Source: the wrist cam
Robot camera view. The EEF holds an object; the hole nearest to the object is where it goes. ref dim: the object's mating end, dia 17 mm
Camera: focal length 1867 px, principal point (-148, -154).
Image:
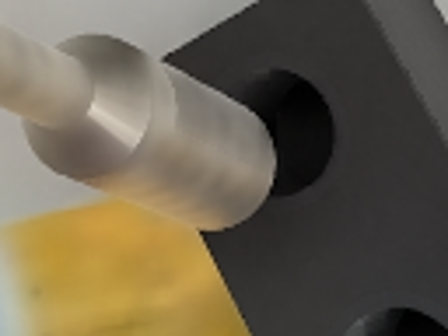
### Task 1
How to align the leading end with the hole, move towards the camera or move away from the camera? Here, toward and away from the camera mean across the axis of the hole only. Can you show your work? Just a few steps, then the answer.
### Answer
Leading end at (214, 164), hole at (271, 132)
Gap along the axis ≈ 30.1 mm
Pushed straight in, it lands at (295, 157)
Its miss has a component of 21.0 px towards the camera
Scale that way ≈ 6.78 px/mm
Offset = 21.0 / 6.78 = 3.1 mm
So: Away
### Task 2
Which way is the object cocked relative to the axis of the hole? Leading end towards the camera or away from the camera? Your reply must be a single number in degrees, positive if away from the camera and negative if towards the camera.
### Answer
-1
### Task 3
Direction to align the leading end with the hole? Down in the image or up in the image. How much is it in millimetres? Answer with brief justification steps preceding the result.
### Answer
Leading end at (214, 164), hole at (271, 132)
Gap along the axis ≈ 30.1 mm
Pushed straight in, it lands at (295, 157)
Its miss has a component of 26.7 px down in the image
Scale that way ≈ 7.17 px/mm
Offset = 26.7 / 7.17 = 3.7 mm
So: 3.7 mm up
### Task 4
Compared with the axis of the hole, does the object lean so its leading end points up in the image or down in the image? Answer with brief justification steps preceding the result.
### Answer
Leading end at (214, 164)
50 mm back along its center line: (24, 80)
If it were straight, that would be at (33, 179)
The difference has a component of 100.0 px up in the image
At about 9.54 px/mm, that's 100.0 / 9.54 = 10.5 mm
Its back end leans asin(10.5 / 50) = 12° that way, so its leading end points down in the image
So: Down
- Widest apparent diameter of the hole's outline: 130 px
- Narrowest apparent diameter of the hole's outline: 123 px
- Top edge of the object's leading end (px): (213, 99)
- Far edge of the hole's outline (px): (211, 136)
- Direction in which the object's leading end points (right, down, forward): [0.56, 0.31, 0.77]
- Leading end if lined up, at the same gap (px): (188, 136)
